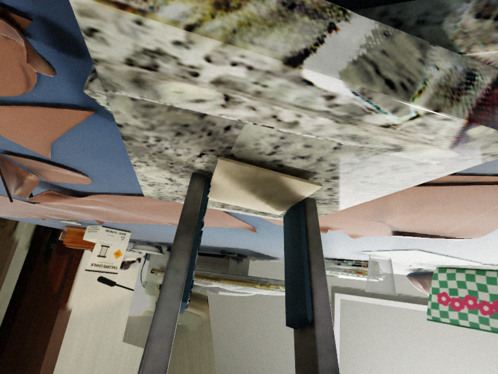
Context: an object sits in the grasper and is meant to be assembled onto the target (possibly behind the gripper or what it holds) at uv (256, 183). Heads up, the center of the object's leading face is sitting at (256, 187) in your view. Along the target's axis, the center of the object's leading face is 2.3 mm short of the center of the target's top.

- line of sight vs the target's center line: 71°
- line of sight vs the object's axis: 69°
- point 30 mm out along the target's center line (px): (249, 249)
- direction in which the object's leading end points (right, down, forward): [0.13, -0.93, 0.35]
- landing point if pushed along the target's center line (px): (256, 182)

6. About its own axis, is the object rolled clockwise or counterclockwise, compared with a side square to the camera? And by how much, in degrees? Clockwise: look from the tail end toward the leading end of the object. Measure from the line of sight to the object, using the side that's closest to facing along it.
13° clockwise

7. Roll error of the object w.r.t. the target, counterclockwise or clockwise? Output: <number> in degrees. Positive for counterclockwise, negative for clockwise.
+2

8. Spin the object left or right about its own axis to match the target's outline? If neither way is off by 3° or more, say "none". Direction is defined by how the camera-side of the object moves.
none

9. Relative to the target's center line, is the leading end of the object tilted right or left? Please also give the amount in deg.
1° right

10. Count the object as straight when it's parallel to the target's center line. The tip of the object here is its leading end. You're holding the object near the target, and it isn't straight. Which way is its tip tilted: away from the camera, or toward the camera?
away

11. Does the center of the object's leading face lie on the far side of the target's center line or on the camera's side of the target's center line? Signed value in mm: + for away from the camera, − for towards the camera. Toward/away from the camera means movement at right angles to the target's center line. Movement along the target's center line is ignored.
-1.1

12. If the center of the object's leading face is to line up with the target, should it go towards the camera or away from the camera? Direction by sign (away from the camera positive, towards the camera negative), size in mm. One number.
+1.1
